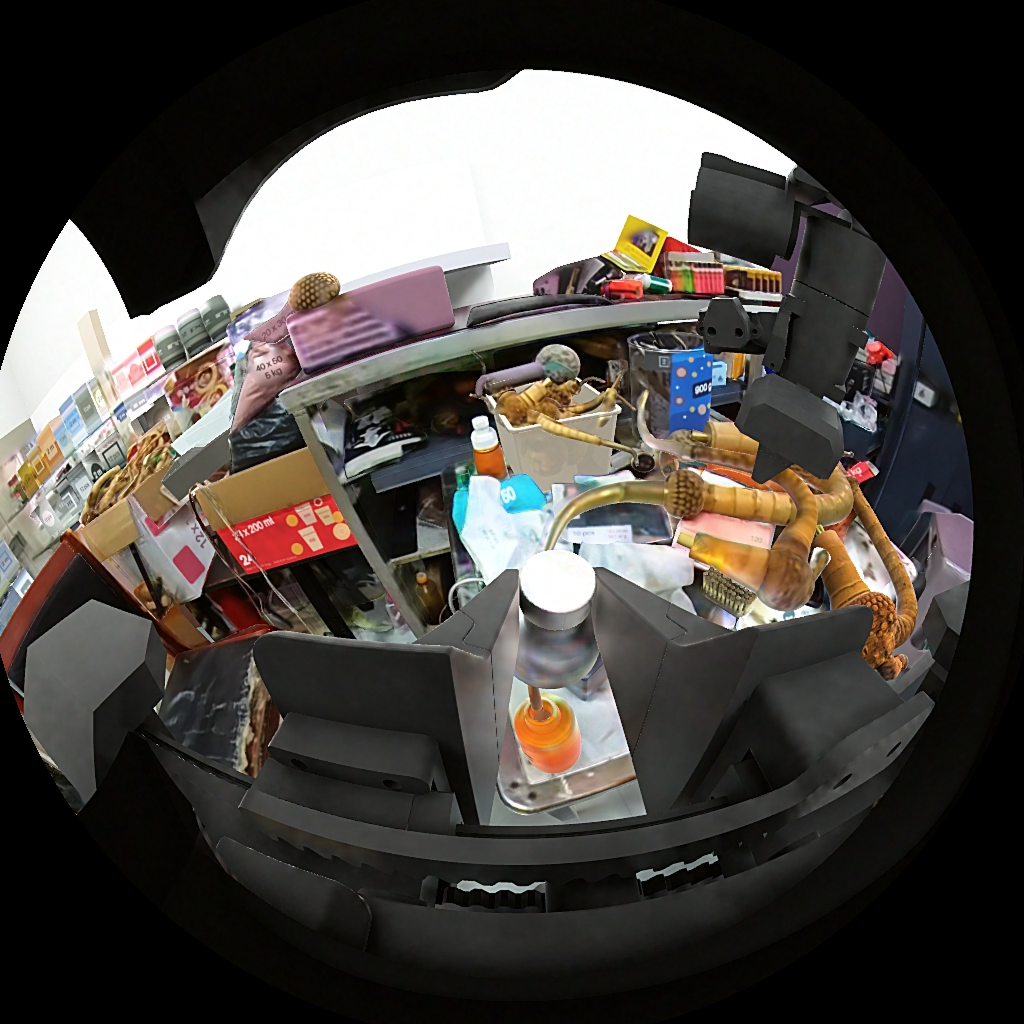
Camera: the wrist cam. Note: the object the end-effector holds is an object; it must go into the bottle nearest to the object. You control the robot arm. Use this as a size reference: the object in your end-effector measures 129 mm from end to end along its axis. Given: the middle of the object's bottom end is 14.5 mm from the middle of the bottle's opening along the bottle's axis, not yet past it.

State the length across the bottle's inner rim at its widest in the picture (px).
24 px
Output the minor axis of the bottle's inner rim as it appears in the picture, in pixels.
21 px
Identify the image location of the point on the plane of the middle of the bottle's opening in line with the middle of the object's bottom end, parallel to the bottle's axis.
(539, 714)
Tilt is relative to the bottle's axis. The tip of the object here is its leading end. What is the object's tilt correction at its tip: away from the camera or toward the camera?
The tip needs 8° toward the camera.
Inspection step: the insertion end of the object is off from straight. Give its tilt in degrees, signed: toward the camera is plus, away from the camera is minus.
-8°
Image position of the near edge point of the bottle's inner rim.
(544, 720)
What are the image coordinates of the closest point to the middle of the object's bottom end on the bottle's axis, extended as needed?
(537, 701)
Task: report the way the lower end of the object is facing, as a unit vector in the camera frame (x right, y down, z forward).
[0.02, 0.73, 0.68]
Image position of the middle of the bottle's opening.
(540, 710)
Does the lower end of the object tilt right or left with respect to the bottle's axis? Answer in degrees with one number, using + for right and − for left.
-7
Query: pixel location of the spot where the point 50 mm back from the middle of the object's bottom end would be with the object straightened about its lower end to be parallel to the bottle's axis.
(523, 668)
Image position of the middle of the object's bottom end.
(536, 706)
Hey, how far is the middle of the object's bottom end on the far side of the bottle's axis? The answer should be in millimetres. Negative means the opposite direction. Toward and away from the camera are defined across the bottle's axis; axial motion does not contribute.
-2.6
